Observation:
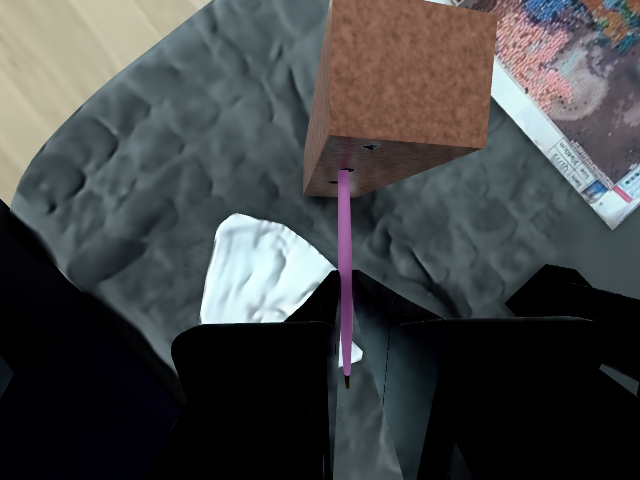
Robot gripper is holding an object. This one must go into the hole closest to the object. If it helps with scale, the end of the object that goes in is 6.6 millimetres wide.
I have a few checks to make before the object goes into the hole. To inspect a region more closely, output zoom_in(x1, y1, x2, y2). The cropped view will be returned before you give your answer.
zoom_in(290, 130, 390, 230)
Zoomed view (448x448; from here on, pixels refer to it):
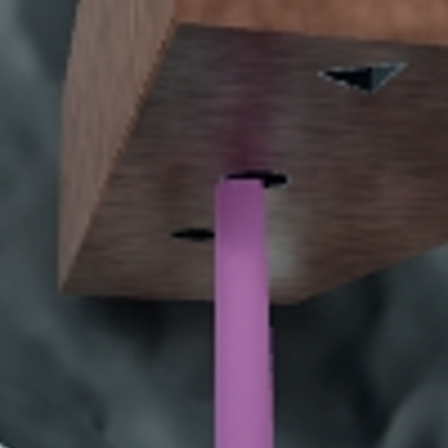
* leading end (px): (239, 182)
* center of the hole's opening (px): (254, 180)
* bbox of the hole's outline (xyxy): [222, 171, 287, 188]
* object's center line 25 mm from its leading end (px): (243, 412)
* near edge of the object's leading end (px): (239, 178)
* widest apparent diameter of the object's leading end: 50 px
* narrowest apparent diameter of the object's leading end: 9 px
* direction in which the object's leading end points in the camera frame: [-0.04, -0.99, -0.15]
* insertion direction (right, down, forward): [0.02, -1.00, -0.09]
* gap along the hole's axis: 0.8 mm
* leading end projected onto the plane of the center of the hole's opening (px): (239, 175)
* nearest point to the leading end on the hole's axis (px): (254, 187)
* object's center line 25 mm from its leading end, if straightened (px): (231, 412)
